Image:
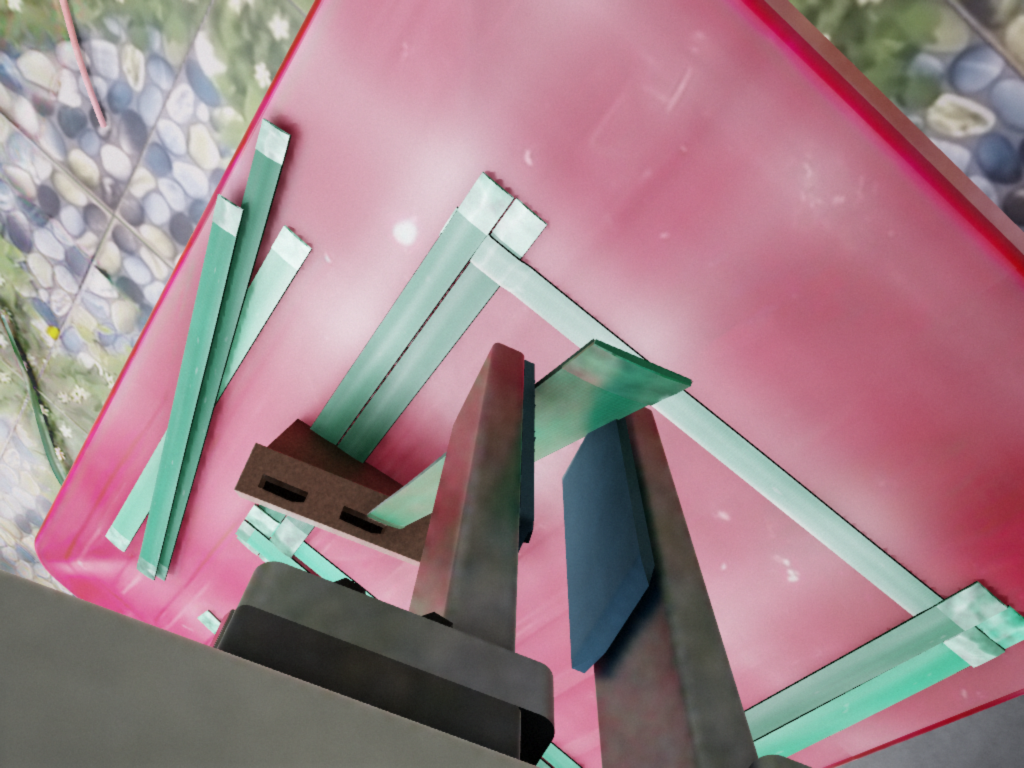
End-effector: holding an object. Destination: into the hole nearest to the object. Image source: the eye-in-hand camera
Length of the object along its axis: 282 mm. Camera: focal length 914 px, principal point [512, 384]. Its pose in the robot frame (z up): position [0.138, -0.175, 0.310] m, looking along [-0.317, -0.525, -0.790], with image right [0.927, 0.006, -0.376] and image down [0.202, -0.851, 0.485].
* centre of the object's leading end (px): [383, 522]
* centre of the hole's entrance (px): [363, 521]
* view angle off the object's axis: 8.5 degrees
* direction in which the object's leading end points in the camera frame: [-0.26, 0.22, 0.94]
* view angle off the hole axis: 4.8 degrees
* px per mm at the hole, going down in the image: 2.3
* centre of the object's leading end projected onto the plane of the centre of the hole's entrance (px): [382, 523]
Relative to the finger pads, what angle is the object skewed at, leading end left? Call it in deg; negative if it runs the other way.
0.3
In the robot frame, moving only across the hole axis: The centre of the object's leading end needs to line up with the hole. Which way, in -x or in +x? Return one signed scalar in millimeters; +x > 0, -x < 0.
-7.2
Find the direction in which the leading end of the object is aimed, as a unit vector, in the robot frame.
[-0.50, -0.68, -0.54]
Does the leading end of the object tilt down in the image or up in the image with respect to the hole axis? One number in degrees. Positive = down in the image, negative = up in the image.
1.0
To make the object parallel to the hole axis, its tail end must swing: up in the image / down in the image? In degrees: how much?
1.0 degrees down
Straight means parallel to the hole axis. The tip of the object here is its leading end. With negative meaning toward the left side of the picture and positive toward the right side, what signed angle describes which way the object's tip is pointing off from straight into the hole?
-2.8°
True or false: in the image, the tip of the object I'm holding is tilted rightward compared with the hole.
False
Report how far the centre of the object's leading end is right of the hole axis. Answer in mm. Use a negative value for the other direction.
8.4
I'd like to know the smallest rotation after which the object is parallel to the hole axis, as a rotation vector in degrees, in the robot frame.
[2, -2, 1]
